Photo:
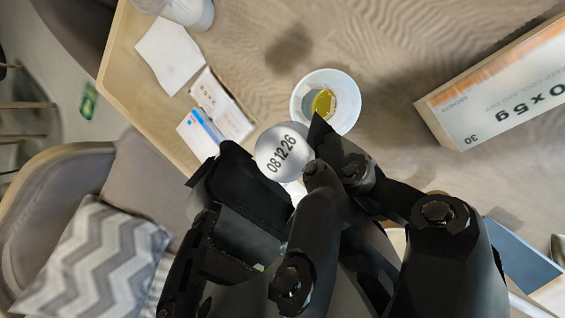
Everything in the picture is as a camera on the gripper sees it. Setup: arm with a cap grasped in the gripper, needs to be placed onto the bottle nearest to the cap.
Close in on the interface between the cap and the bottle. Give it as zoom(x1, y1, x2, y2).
zoom(240, 70, 400, 230)
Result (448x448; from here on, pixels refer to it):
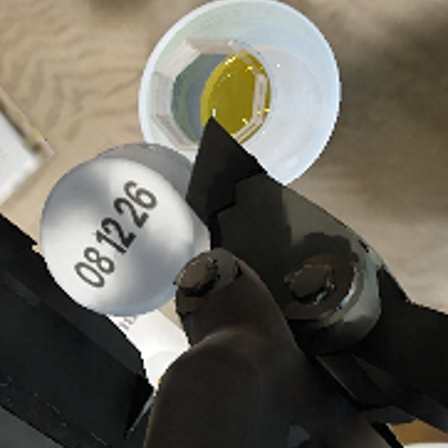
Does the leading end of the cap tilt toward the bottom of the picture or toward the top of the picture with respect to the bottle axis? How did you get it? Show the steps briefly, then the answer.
Leading end at [144, 216]
20 mm back along its center line: [112, 240]
If it were straight, that would be at [115, 234]
The difference has a component of 5.8 px toward the bottom of the picture
At about 5.37 px/mm, that's 5.8 / 5.37 = 1.1 mm
Its rear end leans asin(1.1 / 20) = 3° that way, so its leading end points toward the top of the picture
Answer: Up
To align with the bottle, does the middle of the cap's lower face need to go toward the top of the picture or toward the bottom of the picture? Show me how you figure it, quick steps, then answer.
Leading end at [144, 216], bottle at [204, 96]
Gap along the axis ≈ 16.1 mm
Pushed straight on, it lands at [161, 205]
Its miss has a component of 109.7 px toward the bottom of the picture
Scale that way ≈ 4.32 px/mm
Offset = 109.7 / 4.32 = 25.4 mm
Answer: Up
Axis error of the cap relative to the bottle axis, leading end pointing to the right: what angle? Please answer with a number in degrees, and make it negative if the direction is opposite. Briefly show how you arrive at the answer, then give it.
Leading end at [144, 216]
20 mm back along its center line: [112, 240]
If it were straight, that would be at [115, 234]
The difference has a component of 2.8 px to the left
At about 5.23 px/mm, that's 2.8 / 5.23 = 0.5 mm
Its rear end leans asin(0.5 / 20) = 1° that way, so its leading end points to the right
Answer: 1
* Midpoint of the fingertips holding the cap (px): [143, 213]
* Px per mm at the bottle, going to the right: 4.4
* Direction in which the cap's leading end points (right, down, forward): [0.33, -0.27, 0.90]
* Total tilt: 3°
